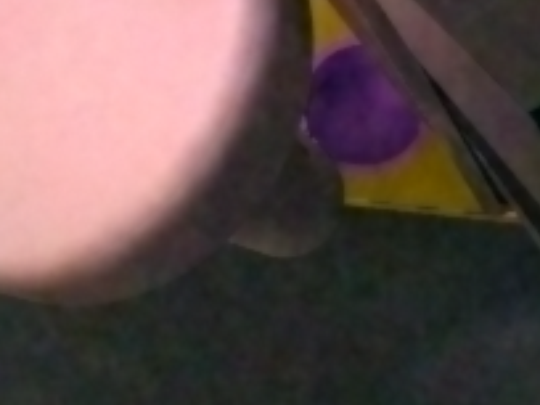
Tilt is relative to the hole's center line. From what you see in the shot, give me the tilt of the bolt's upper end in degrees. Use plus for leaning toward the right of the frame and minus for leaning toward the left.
-13.8°
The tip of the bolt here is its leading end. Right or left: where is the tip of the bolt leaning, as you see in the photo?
right
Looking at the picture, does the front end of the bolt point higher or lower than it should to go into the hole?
lower
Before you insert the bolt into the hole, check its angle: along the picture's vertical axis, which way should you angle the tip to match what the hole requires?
Up
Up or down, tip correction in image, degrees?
Up 9.6°
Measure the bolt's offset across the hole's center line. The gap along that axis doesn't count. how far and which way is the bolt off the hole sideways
8.9 mm left
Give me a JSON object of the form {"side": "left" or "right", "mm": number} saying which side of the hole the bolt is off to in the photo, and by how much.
{"side": "left", "mm": 8.9}
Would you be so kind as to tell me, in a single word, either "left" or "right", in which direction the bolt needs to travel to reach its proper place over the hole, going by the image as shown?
right
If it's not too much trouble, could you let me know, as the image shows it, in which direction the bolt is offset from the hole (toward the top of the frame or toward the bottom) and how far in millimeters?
Toward the bottom of the frame, 12.7 mm
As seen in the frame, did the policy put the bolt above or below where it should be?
Below
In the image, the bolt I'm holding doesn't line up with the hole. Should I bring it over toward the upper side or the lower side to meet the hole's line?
upper
